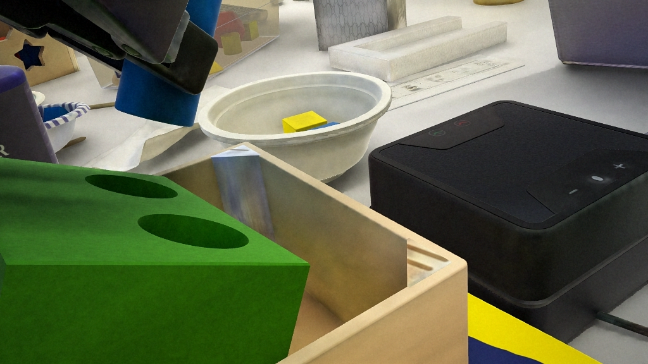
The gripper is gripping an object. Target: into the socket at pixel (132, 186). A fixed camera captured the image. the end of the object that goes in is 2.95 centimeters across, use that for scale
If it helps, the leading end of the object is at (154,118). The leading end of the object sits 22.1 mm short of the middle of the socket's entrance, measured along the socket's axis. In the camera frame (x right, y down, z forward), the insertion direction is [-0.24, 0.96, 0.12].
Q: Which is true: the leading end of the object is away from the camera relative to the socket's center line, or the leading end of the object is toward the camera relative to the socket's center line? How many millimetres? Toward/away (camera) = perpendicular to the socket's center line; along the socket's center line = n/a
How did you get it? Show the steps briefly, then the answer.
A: Leading end at (154,118), socket at (132,186)
Gap along the axis ≈ 22.1 mm
Pushed straight in, it lands at (142,173)
Its miss has a component of 14.0 px away from the camera
Scale that way ≈ 0.52 px/mm
Offset = 14.0 / 0.52 = 26.9 mm
Answer: Away, 26.9 mm
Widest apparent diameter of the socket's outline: 94 px
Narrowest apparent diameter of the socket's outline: 18 px
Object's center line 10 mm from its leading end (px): (160,92)
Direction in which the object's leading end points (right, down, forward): [-0.25, 0.96, 0.11]
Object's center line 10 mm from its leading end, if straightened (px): (159,92)
